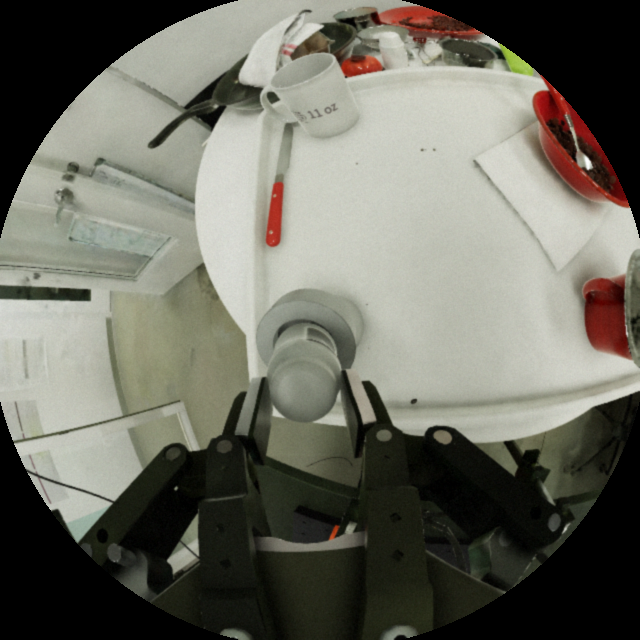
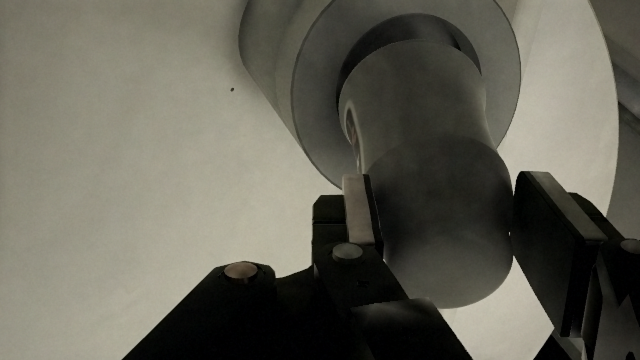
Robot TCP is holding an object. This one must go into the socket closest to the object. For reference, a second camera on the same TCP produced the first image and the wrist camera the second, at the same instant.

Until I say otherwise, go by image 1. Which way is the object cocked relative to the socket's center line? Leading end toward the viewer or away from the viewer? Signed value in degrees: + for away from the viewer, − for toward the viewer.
+21
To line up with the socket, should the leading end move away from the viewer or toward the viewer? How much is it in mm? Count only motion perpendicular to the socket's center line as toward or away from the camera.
Away, 2.5 mm
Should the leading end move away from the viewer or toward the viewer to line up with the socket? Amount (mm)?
Away, 2.5 mm
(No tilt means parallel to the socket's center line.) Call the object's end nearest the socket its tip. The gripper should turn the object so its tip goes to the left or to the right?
So the tip goes to the right.
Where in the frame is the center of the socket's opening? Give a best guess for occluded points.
(303, 348)
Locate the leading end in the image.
(305, 354)
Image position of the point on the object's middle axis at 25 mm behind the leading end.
(304, 364)
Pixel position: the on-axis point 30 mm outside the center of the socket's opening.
(294, 373)
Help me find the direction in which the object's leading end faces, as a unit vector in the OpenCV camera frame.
[-0.05, -0.10, 0.99]
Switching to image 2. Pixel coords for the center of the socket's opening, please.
(410, 91)
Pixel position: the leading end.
(411, 104)
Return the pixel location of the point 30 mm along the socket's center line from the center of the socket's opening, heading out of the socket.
(448, 115)
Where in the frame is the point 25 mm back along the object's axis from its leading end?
(423, 153)
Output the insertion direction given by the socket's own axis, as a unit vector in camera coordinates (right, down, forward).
[-0.23, -0.33, 0.91]
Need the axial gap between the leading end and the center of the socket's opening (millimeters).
9.2 mm
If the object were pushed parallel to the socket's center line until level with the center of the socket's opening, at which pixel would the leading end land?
(401, 97)
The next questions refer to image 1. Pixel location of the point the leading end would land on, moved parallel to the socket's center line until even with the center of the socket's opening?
(307, 347)
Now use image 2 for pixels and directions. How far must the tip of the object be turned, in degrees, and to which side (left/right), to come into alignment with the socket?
11 degrees, left
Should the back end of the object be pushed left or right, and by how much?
Right, 11°
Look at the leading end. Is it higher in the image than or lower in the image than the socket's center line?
Lower
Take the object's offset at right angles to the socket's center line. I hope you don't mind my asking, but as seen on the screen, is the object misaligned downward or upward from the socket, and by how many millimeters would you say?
Downward, 1.5 mm
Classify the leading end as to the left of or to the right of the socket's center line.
Left
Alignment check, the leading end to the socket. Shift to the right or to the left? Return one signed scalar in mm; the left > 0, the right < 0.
-3.1
